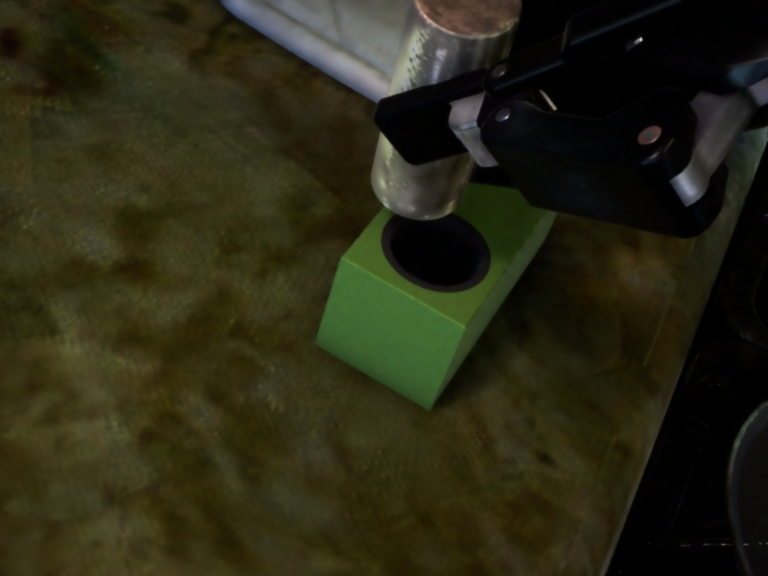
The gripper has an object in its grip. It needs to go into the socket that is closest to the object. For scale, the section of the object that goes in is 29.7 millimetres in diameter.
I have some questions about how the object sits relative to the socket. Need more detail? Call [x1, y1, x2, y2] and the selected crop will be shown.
[180, 0, 640, 460]
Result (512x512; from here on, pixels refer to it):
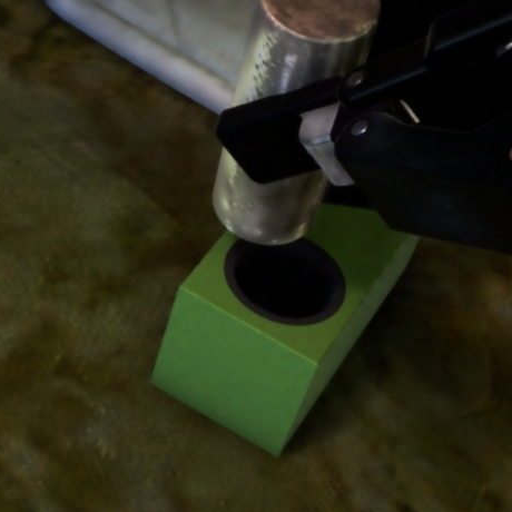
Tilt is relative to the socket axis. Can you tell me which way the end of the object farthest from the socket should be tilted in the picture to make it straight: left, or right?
Right
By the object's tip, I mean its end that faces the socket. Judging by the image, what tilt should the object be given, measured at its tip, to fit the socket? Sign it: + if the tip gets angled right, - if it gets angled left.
-3°
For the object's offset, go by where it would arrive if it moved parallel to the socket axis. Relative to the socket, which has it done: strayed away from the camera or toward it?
away
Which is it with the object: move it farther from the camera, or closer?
Move it closer to the camera, 1 mm.
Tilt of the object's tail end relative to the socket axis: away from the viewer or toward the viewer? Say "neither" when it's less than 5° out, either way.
toward
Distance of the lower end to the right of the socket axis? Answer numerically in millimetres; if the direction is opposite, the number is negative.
-13
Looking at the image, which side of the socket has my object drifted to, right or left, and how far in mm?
Left, 13 mm
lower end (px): (264, 204)
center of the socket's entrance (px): (285, 276)
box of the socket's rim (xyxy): [233, 237, 336, 317]
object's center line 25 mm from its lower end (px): (280, 145)
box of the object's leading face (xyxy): [212, 163, 316, 246]
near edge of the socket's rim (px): (272, 313)
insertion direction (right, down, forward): [-0.22, 0.64, 0.74]
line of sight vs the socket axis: 45°
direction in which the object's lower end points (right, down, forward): [-0.15, 0.56, 0.82]
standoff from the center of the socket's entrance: 23 mm
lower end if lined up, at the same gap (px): (306, 222)
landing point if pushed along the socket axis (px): (245, 259)
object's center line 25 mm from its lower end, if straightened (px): (287, 138)
